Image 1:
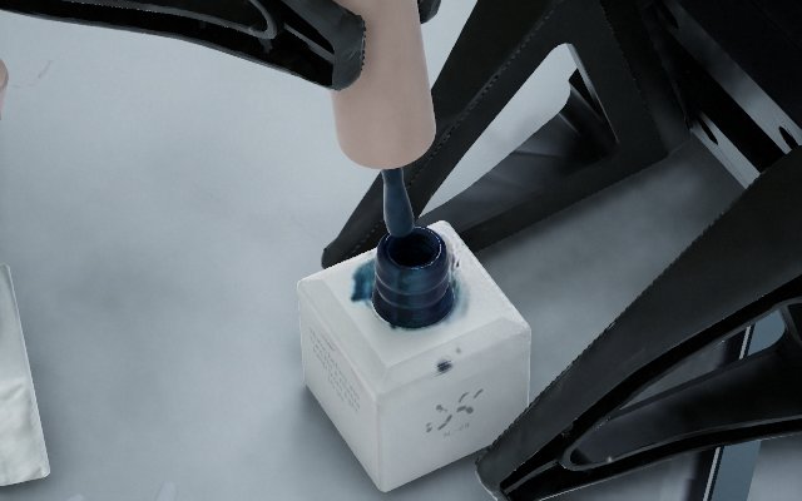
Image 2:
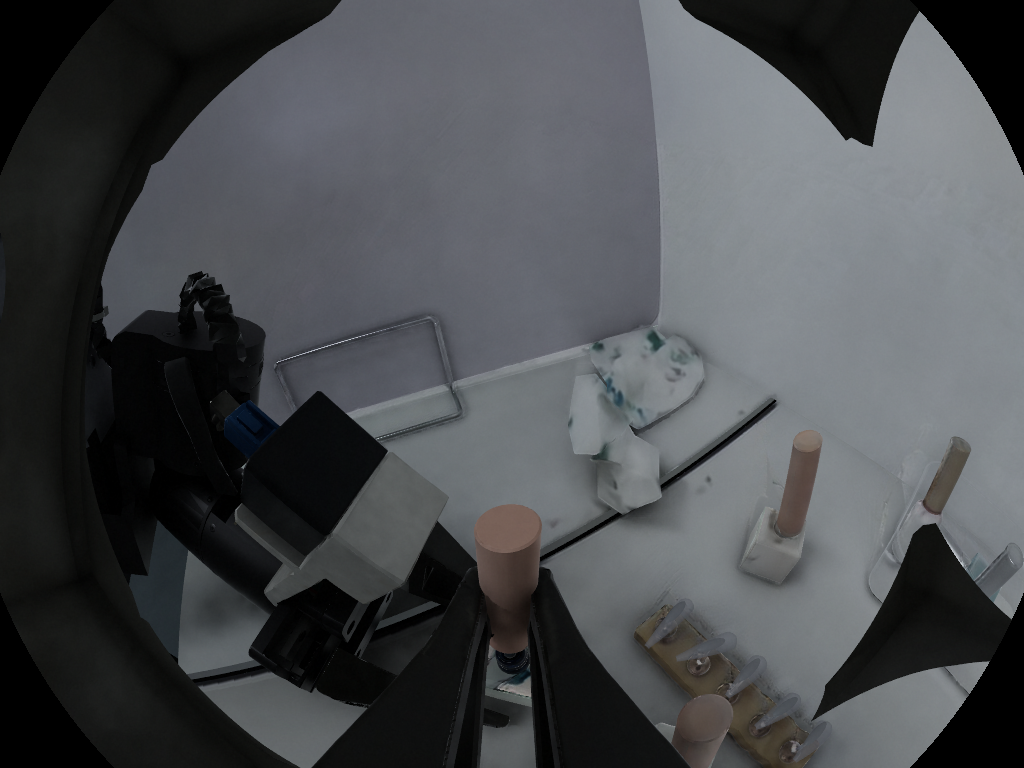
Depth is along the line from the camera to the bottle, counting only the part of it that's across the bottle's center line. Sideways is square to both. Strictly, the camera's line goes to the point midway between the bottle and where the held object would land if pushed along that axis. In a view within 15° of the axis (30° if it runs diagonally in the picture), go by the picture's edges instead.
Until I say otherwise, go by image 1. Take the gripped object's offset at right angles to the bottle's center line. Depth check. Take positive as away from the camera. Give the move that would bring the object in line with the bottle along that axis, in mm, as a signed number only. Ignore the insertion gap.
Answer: -1.2
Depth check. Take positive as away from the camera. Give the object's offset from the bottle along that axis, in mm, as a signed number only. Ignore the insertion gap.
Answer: +1.2
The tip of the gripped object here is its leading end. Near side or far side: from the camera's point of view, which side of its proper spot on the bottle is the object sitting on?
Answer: Far side
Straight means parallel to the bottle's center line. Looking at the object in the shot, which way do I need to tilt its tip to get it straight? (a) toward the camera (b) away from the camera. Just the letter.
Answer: a
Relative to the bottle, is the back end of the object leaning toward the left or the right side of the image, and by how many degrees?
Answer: Toward the left side, 4 degrees
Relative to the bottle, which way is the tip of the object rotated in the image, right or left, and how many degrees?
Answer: Right, 4 degrees
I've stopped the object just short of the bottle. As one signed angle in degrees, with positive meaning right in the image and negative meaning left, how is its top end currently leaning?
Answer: -4°
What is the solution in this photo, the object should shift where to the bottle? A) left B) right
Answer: B
